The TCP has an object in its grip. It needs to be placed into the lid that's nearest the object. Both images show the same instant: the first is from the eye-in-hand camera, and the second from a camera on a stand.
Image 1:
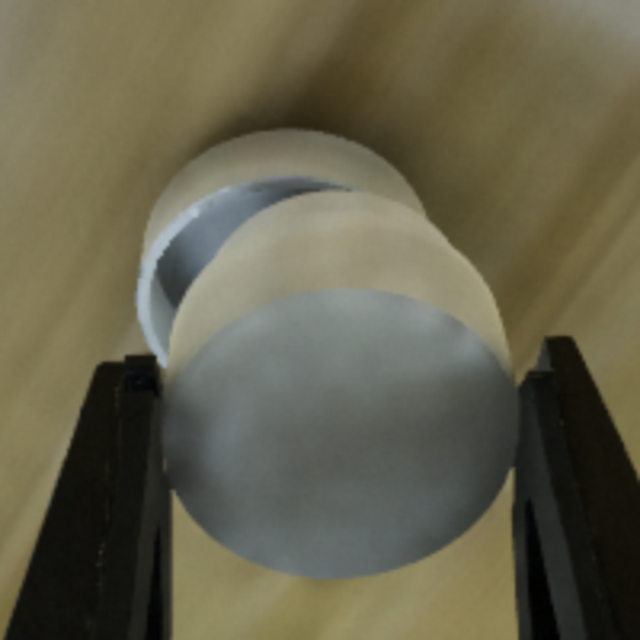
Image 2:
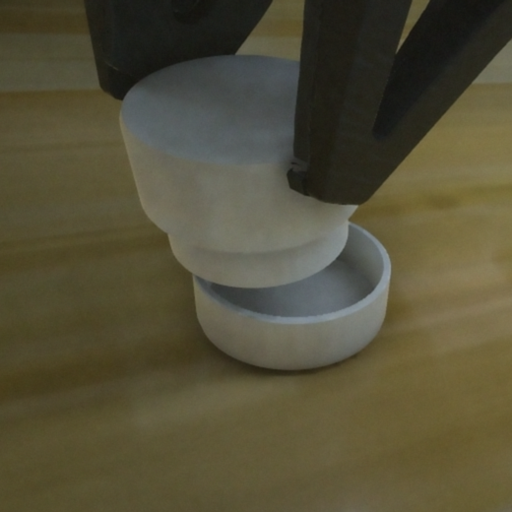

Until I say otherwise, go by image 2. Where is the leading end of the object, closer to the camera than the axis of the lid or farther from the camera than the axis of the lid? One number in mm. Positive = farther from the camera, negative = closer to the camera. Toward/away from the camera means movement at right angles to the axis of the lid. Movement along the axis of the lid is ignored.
1.6
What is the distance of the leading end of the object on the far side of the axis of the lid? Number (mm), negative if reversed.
1.6
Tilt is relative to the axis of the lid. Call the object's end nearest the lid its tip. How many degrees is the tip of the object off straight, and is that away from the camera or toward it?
5°, away from the camera
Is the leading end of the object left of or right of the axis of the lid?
Left
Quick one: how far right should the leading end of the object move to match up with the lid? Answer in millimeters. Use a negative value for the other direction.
5.6
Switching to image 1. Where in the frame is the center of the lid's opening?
(290, 305)
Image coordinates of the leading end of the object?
(336, 310)
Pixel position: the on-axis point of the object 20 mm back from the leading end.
(341, 418)
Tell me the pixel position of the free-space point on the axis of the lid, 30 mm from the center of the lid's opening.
(292, 498)
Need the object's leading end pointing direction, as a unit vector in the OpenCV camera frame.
[-0.11, -0.43, 0.89]
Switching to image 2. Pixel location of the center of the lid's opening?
(295, 259)
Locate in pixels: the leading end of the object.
(262, 230)
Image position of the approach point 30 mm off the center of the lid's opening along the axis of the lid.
(298, 96)
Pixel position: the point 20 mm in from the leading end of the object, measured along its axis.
(249, 125)
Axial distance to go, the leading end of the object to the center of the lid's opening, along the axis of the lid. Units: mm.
5.0 mm
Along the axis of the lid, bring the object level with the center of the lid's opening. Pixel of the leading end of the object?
(262, 254)
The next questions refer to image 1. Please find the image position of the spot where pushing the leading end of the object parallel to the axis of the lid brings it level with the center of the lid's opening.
(334, 282)
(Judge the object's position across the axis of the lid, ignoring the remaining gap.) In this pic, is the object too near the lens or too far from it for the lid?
Too near
